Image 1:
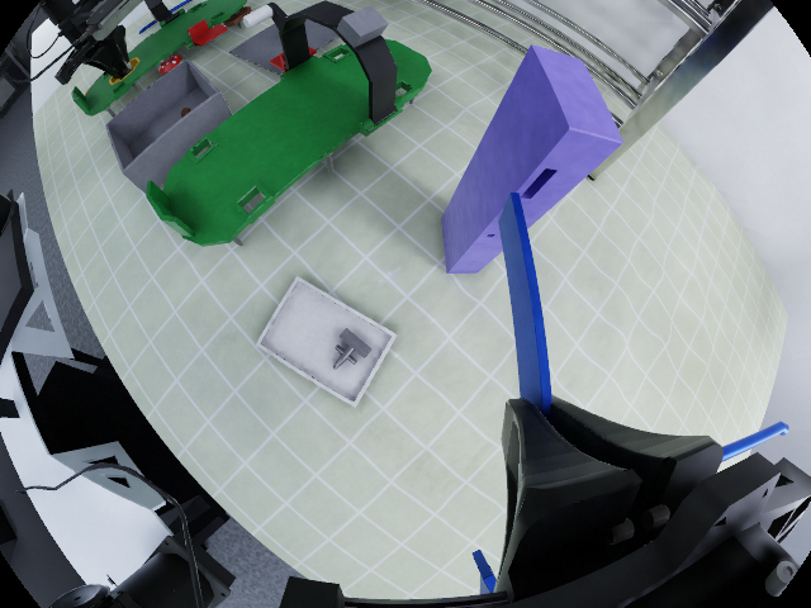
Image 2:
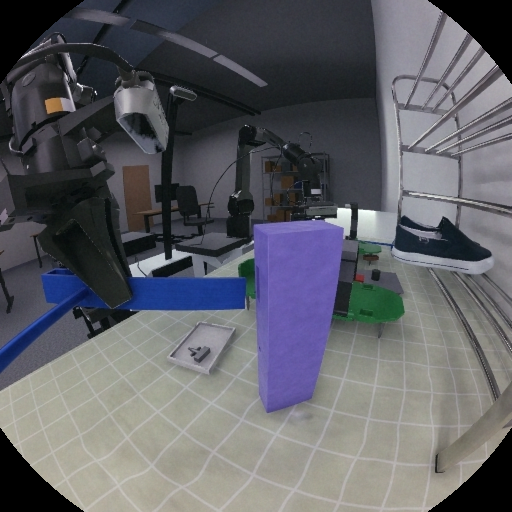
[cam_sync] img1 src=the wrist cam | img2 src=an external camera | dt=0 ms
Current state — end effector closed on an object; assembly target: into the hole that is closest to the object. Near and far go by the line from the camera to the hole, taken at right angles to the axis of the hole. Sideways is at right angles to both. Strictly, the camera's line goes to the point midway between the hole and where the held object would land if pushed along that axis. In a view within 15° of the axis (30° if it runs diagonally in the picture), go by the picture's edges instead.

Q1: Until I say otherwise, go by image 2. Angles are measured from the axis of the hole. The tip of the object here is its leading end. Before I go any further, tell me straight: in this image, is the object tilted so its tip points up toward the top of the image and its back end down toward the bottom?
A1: No

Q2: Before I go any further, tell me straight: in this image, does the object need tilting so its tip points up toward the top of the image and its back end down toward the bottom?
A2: Yes

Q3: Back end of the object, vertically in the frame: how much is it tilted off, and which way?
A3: 7°, up

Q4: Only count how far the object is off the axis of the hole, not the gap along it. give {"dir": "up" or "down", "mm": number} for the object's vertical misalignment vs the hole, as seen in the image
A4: {"dir": "down", "mm": 4.5}

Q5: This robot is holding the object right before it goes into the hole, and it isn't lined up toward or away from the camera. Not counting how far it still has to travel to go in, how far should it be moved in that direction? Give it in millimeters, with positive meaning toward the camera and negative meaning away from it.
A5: +15.6 mm
